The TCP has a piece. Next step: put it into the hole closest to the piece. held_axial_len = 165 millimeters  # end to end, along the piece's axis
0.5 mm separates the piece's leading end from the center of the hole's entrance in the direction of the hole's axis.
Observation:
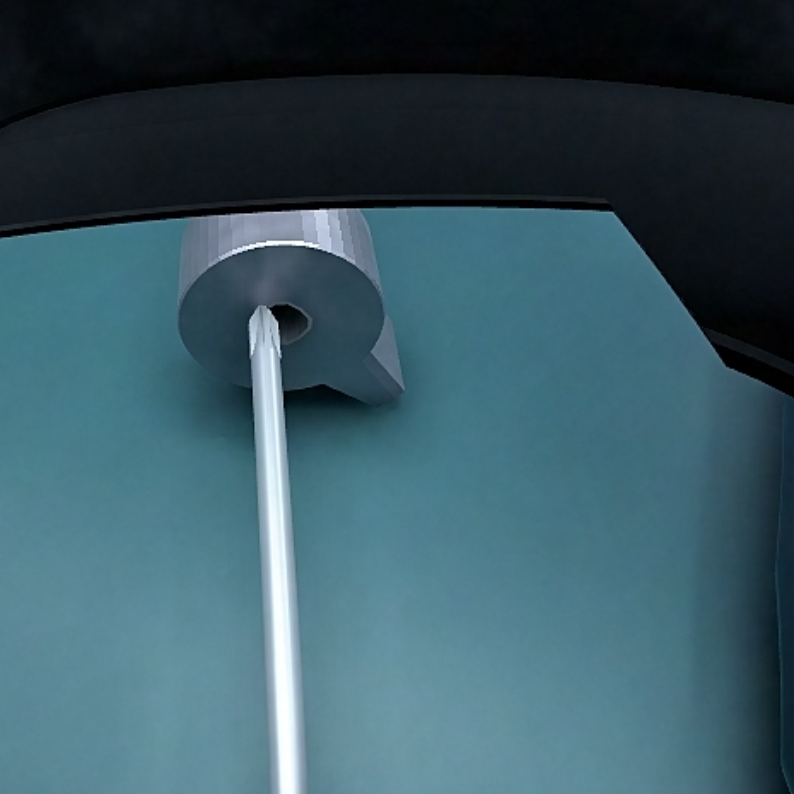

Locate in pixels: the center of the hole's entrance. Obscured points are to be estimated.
(281, 323)
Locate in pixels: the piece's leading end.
(262, 308)
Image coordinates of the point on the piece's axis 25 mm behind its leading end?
(270, 432)
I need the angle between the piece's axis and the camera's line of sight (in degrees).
42
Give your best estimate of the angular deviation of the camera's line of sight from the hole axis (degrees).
44
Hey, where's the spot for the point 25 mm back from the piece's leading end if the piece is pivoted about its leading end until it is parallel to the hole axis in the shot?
(267, 434)
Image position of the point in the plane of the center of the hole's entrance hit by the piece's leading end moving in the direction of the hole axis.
(262, 306)
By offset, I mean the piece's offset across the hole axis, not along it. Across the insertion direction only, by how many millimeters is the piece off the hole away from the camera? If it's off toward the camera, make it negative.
-4.1 mm
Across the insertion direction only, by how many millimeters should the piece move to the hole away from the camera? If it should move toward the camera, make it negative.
+4.1 mm
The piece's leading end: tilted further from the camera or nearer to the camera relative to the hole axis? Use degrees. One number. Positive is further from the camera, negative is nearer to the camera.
1
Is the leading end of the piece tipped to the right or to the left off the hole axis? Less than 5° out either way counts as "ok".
ok
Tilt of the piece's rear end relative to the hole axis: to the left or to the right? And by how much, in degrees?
1° right
